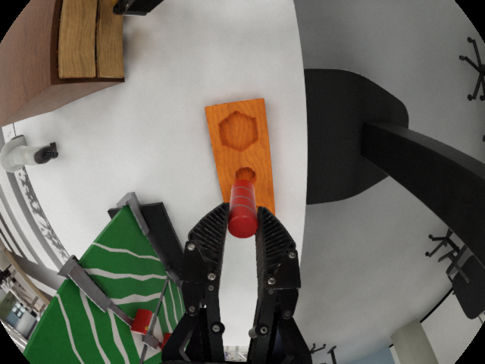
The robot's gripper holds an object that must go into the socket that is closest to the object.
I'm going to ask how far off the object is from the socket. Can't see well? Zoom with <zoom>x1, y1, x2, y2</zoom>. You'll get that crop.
<zoom>180, 140, 280, 240</zoom>
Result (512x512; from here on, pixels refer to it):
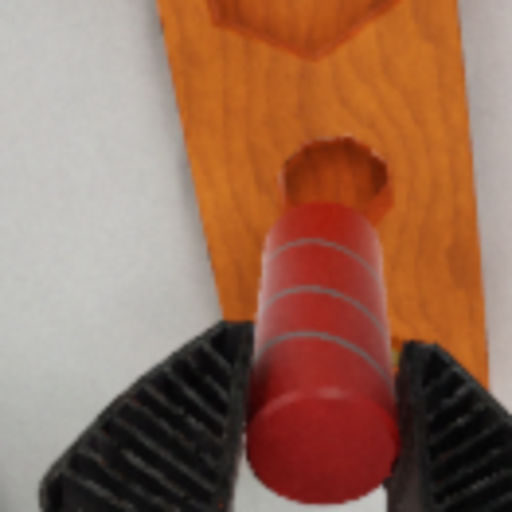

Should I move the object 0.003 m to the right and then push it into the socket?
Yes. It's already straight, so go ahead.

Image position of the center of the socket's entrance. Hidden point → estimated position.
[335, 191]

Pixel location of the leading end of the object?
[322, 251]

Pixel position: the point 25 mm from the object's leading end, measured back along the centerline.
[322, 316]

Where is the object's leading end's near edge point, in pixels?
[322, 199]

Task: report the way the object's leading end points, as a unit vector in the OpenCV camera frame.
[0.00, -0.45, 0.89]

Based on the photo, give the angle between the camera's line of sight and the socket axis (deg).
24

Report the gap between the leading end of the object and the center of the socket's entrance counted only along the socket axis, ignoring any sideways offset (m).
0.031

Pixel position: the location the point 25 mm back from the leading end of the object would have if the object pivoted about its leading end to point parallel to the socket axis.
[321, 313]

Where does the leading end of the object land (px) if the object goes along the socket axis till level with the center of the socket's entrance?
[323, 191]
